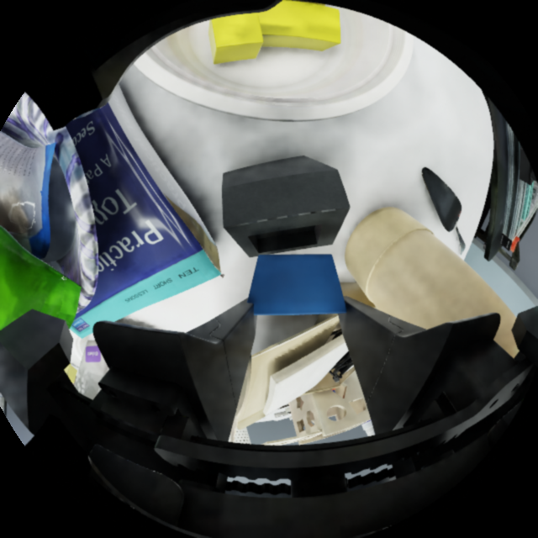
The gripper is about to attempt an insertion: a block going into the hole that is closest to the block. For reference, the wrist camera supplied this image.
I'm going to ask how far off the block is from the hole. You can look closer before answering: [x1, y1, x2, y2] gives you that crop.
[180, 170, 360, 350]
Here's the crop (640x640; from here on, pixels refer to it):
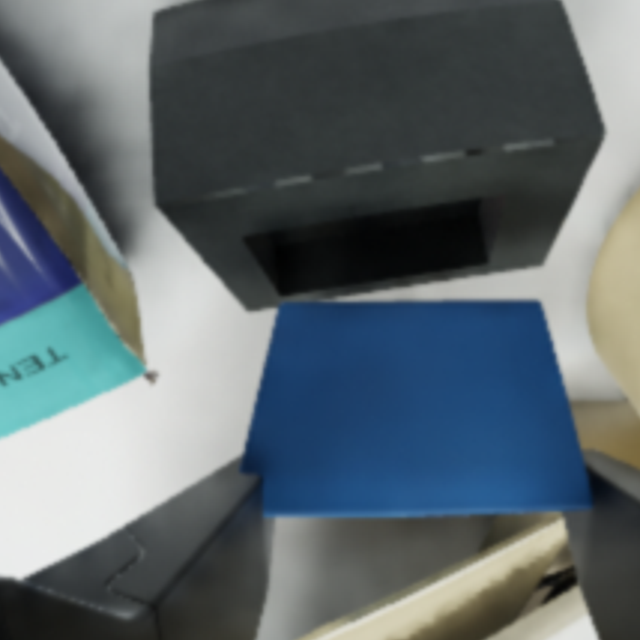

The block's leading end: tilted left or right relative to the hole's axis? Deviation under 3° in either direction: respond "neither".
right

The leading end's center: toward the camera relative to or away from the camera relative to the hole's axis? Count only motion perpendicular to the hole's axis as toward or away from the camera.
toward

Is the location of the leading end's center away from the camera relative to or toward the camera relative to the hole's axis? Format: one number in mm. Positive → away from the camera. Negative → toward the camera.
-11.2

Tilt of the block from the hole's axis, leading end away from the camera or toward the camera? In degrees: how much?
3.7° toward

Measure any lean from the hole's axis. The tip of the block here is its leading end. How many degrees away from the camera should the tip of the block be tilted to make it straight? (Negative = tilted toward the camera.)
3.7°

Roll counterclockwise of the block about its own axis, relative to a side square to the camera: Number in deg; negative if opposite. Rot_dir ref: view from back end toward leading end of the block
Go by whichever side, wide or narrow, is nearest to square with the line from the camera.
-3.9

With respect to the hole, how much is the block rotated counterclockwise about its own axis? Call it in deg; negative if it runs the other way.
-4.4

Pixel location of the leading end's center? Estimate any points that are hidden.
[404, 321]

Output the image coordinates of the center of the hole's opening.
[379, 251]

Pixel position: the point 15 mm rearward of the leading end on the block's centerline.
[405, 418]

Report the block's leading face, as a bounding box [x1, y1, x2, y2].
[275, 298, 544, 339]

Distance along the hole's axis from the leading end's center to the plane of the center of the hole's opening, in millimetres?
16.1 mm

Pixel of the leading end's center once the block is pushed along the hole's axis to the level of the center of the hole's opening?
[388, 226]

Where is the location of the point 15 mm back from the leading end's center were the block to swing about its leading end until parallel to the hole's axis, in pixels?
[418, 416]
